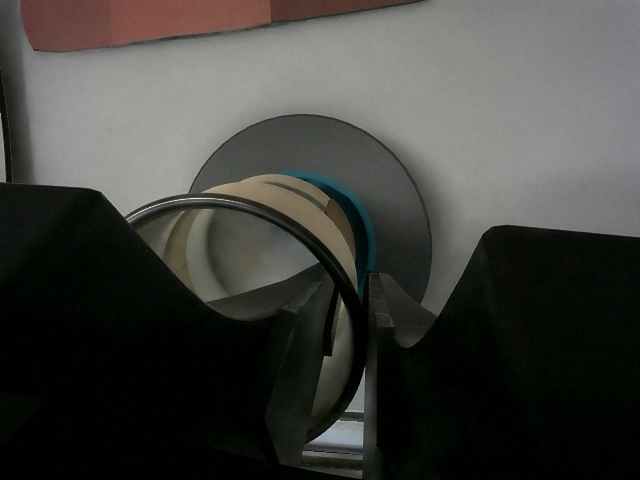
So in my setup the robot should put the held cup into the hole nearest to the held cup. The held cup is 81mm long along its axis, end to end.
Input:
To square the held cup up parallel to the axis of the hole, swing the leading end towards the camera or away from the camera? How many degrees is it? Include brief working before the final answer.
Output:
Leading end at (278, 247)
30 mm back along its center line: (262, 271)
If it were straight, that would be at (250, 253)
The difference has a component of 5.9 px towards the camera
At about 2.42 px/mm, that's 5.9 / 2.42 = 2.4 mm
Its tail end leans asin(2.4 / 30) = 5° that way, so its leading end points away from the camera
Answer: 5 degrees towards

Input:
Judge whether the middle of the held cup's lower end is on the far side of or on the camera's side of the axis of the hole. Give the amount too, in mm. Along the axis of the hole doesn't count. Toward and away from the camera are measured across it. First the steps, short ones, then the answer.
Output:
Leading end at (278, 247), hole at (294, 248)
Gap along the axis ≈ 13.0 mm
Pushed straight in, it lands at (287, 245)
Its miss has a component of 6.2 px away from the camera
Scale that way ≈ 1.97 px/mm
Offset = 6.2 / 1.97 = 3.1 mm
Answer: 3.1 mm to the far side

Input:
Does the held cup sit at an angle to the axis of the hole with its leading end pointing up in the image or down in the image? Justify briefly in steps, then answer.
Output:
Leading end at (278, 247)
30 mm back along its center line: (262, 271)
If it were straight, that would be at (250, 253)
The difference has a component of 20.6 px down in the image
At about 2.62 px/mm, that's 20.6 / 2.62 = 7.9 mm
Its tail end leans asin(7.9 / 30) = 15° that way, so its leading end points up in the image
Answer: Up

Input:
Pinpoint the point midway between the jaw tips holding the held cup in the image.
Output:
(354, 263)

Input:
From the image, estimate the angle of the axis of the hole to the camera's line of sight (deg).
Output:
19

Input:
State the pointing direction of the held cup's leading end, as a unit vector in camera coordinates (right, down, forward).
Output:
[0.11, -0.29, 0.95]

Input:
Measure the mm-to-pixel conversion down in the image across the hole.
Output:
2.1

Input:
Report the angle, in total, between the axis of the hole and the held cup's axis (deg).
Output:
16
